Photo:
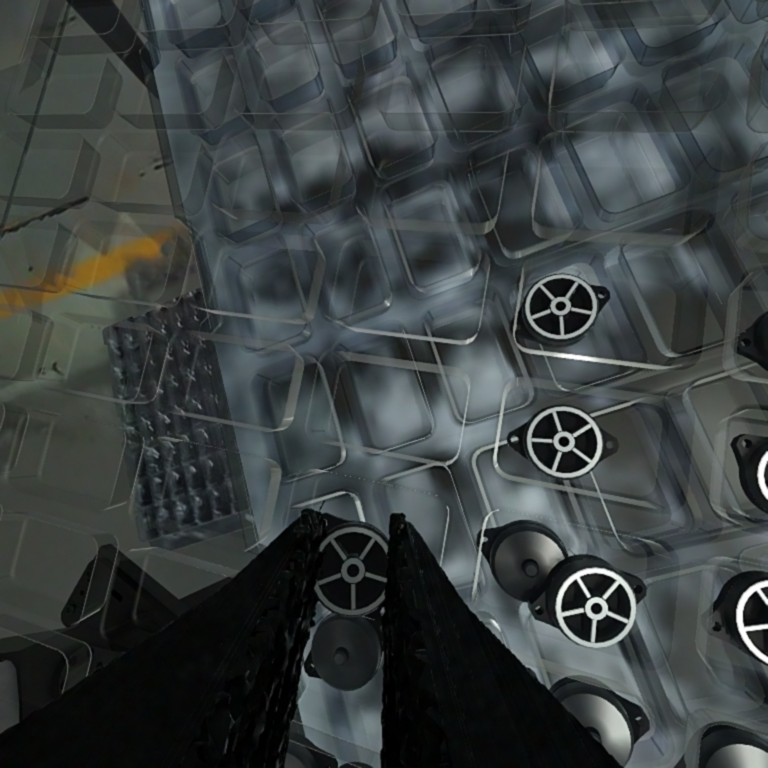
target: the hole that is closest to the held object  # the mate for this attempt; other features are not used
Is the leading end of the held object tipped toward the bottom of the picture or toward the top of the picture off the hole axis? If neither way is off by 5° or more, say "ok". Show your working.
Leading end at (353, 564)
10 mm back along its center line: (352, 573)
If it were straight, that would be at (339, 576)
The difference has a component of 2.8 px toward the top of the picture
At about 5.2 px/mm, that's 2.8 / 5.2 = 0.5 mm
Its tail end leans asin(0.5 / 10) = 3° that way, so its leading end points toward the bottom of the picture
Final answer: ok
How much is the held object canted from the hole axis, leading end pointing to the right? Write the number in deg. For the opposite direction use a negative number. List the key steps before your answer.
Leading end at (353, 564)
10 mm back along its center line: (352, 573)
If it were straight, that would be at (339, 576)
The difference has a component of 13.1 px to the right
At about 4.71 px/mm, that's 13.1 / 4.71 = 2.8 mm
Its tail end leans asin(2.8 / 10) = 16° that way, so its leading end points to the left
Final answer: -16
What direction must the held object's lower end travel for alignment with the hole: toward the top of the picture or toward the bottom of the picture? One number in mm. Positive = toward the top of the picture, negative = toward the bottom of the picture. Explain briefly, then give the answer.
Leading end at (353, 564), hole at (363, 532)
Gap along the axis ≈ 13.6 mm
Pushed straight in, it lands at (369, 552)
Its miss has a component of 19.6 px toward the bottom of the picture
Scale that way ≈ 4.09 px/mm
Offset = 19.6 / 4.09 = 4.8 mm
Final answer: 4.8
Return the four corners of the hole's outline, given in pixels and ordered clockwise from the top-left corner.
(299, 464), (453, 497), (435, 608), (278, 564)
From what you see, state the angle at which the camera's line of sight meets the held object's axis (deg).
10°
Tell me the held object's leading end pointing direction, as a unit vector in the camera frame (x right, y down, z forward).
[-0.05, 0.21, 0.98]
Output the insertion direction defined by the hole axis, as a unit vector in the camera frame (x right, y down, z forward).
[0.23, 0.16, 0.96]
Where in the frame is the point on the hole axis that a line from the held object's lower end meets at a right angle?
(347, 542)
